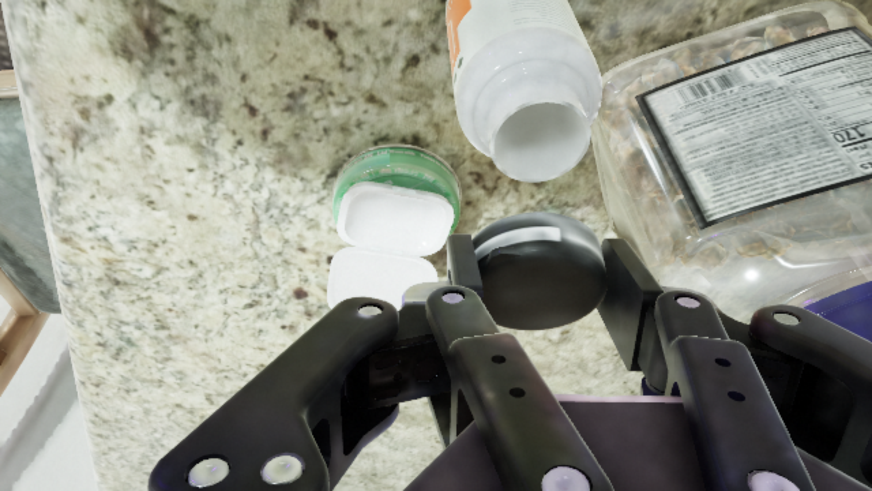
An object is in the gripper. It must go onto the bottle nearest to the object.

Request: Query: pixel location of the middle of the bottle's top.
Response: (539, 143)
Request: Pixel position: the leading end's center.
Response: (532, 256)
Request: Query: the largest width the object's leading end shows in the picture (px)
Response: 136
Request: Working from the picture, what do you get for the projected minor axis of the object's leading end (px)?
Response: 83
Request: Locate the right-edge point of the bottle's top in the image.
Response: (590, 129)
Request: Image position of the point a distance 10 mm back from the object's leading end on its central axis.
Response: (534, 283)
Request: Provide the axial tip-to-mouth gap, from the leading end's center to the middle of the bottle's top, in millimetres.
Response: 31.3
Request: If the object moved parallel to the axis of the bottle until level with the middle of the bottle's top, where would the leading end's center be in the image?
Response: (517, 188)
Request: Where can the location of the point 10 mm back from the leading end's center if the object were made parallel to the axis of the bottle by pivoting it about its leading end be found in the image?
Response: (537, 282)
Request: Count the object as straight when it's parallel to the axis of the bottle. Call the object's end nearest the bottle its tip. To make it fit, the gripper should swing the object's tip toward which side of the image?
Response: Left
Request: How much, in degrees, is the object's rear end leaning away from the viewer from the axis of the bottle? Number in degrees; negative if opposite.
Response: +3
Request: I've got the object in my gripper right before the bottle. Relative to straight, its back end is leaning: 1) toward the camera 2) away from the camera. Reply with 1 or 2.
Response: 2
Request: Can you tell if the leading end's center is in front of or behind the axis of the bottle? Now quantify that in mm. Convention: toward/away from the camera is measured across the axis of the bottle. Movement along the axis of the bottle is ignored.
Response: 16.2 mm behind
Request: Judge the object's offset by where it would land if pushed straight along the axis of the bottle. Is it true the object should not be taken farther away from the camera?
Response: Yes
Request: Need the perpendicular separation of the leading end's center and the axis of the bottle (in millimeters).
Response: 19.2
